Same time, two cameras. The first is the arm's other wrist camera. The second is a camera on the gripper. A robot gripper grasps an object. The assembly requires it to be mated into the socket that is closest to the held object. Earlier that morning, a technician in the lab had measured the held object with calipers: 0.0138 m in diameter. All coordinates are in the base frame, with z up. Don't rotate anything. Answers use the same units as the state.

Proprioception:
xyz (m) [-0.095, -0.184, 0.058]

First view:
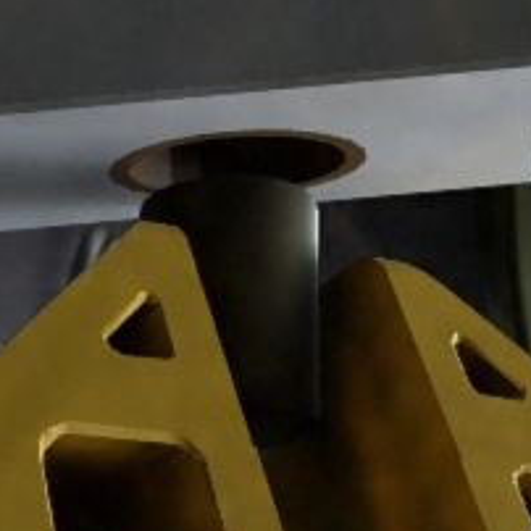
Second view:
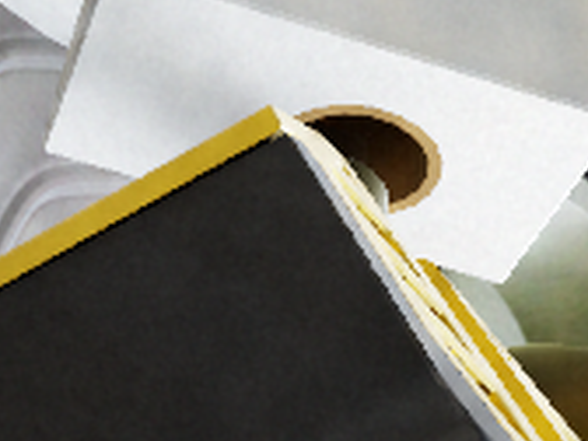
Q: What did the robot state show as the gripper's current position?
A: [-0.095, -0.184, 0.058]
